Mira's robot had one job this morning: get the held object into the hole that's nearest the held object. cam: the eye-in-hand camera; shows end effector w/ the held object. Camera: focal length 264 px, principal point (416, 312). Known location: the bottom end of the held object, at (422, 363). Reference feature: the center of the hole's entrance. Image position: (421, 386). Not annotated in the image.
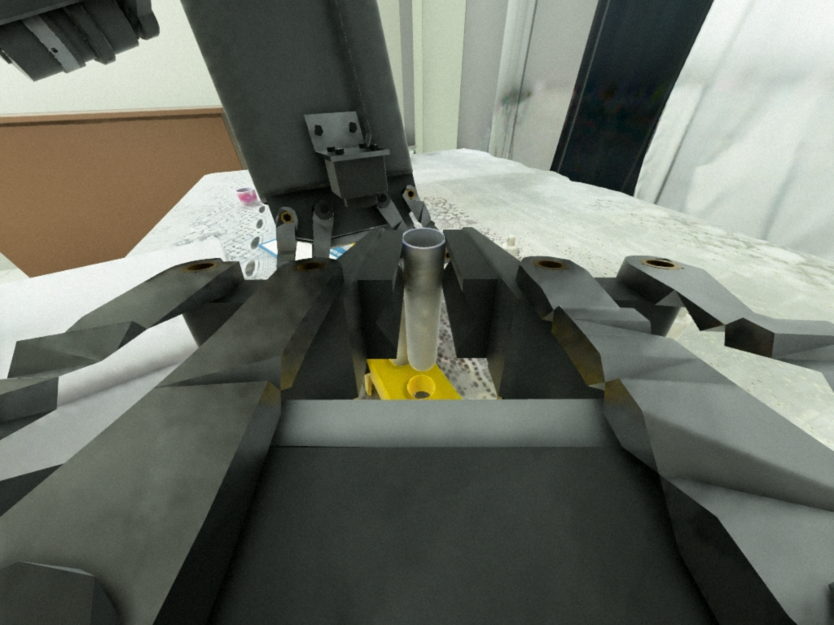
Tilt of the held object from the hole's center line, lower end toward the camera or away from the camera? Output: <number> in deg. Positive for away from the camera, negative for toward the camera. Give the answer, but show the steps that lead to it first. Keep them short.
If it were straight, the held object would be seen about 39° from end-on
It's seen about 37° from end-on
Its upper end leans 39 - 37 = 2° toward the camera, so its lower end points away from the camera
Answer: 2
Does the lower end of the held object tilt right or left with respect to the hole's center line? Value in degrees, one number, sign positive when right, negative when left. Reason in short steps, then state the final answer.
Lower end at (422, 363)
50 mm back along its center line: (423, 292)
If it were straight, that would be at (421, 290)
The difference has a component of 1.9 px right
At about 2.28 px/mm, that's 1.9 / 2.28 = 0.8 mm
Its upper end leans asin(0.8 / 50) = 1° that way, so its lower end points left
Answer: -1
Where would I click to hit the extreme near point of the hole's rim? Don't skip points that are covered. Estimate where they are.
(421, 398)
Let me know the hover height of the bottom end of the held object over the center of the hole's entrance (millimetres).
19.7 mm
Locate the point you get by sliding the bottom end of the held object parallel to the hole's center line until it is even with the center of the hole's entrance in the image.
(422, 383)
